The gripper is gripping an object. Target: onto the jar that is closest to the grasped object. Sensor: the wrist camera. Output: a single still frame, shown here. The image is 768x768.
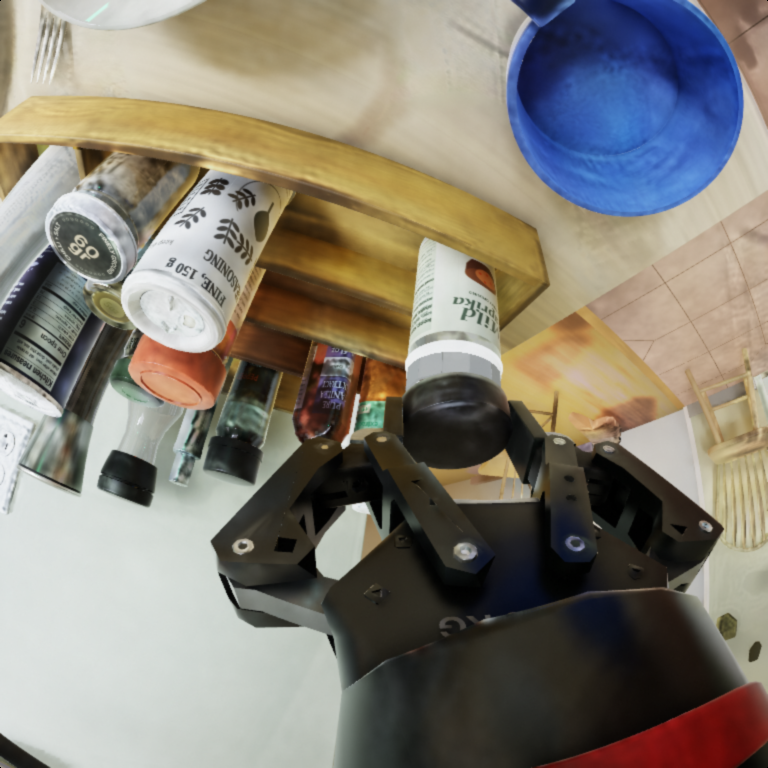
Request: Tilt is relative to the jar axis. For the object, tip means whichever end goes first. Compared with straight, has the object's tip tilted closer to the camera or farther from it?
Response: Farther from the camera.

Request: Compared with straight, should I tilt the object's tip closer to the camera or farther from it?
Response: Closer to the camera.

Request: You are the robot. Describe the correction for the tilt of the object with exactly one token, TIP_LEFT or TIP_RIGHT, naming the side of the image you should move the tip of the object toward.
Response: TIP_RIGHT

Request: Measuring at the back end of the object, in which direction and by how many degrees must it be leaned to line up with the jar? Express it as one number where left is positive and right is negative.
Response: +7°
